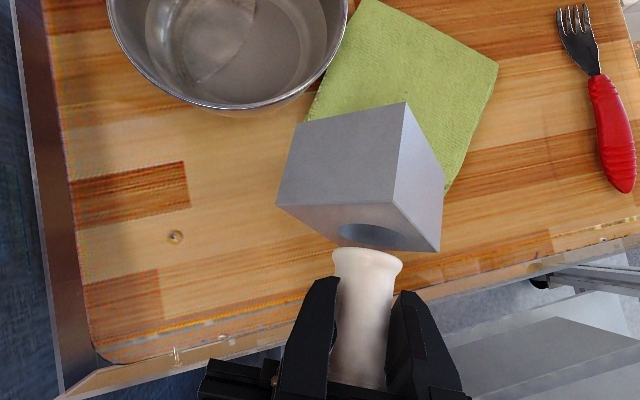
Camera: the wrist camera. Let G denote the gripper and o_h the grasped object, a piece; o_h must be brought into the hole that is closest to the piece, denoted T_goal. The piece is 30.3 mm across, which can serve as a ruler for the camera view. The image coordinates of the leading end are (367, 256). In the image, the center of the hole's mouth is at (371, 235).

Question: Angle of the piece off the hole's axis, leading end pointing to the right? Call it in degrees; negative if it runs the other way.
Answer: 0

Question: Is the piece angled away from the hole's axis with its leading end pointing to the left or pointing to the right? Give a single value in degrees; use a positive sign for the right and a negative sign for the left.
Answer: 0

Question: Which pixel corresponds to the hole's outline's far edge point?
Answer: (369, 245)

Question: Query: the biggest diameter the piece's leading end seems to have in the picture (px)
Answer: 71 px

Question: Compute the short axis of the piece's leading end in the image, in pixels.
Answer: 16 px

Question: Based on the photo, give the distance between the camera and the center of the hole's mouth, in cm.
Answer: 15.6 cm

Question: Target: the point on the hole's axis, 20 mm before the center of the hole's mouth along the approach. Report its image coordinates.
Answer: (364, 280)

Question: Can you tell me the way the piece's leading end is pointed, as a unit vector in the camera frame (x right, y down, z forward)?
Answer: [0.20, -0.91, 0.36]

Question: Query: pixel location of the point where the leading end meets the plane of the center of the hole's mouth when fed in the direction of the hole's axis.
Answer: (370, 235)

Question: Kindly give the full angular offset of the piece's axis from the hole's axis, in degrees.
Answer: 0°

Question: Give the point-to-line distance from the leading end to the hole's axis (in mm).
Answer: 0.7 mm
